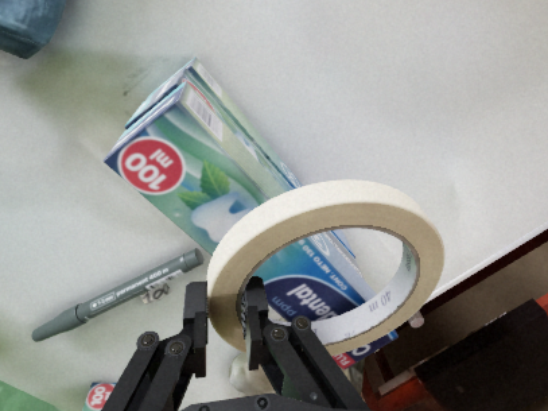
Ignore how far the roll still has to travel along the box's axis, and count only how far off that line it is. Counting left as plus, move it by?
19 mm

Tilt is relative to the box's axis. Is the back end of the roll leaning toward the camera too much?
No
